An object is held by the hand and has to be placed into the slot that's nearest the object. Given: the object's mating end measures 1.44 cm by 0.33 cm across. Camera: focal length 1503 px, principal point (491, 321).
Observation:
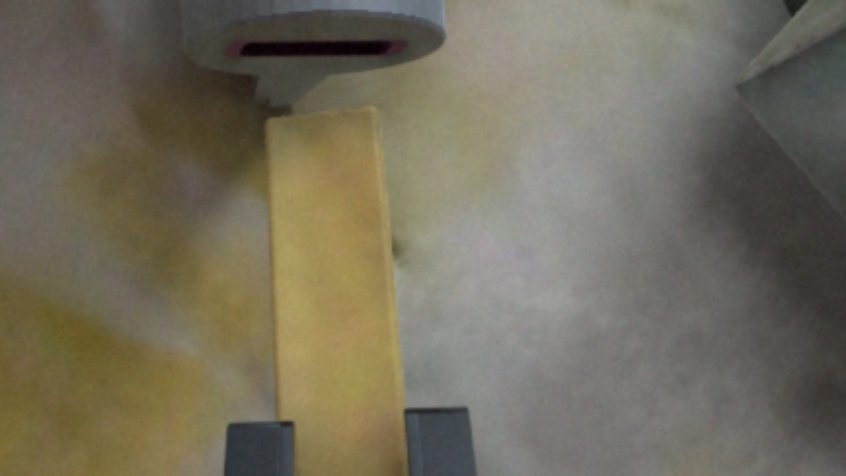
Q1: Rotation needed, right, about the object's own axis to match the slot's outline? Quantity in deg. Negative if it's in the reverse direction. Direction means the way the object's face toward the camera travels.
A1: +16.5
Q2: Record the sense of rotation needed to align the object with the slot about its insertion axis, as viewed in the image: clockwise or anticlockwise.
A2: clockwise
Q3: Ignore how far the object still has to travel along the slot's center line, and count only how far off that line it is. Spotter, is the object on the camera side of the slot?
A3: Yes
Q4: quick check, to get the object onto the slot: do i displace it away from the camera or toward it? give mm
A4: away from the camera, 3 mm
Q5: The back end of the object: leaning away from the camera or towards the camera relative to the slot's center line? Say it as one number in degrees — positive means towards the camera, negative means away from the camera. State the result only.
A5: +14.3
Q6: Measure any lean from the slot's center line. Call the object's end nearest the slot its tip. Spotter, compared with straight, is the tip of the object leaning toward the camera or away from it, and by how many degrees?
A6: Away from the camera, 14.3°
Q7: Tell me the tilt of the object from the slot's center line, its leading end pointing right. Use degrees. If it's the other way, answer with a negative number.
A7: +0.4
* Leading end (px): (322, 114)
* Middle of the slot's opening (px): (316, 48)
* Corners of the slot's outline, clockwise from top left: (244, 42), (396, 41), (384, 54), (237, 56)
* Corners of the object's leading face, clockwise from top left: (262, 113), (377, 102), (380, 114), (267, 125)
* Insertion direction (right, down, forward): [-0.08, -1.00, 0.04]
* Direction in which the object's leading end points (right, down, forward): [-0.09, -0.95, 0.29]
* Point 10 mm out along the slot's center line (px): (322, 131)
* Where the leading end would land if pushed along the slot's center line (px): (317, 42)
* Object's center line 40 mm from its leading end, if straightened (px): (346, 455)
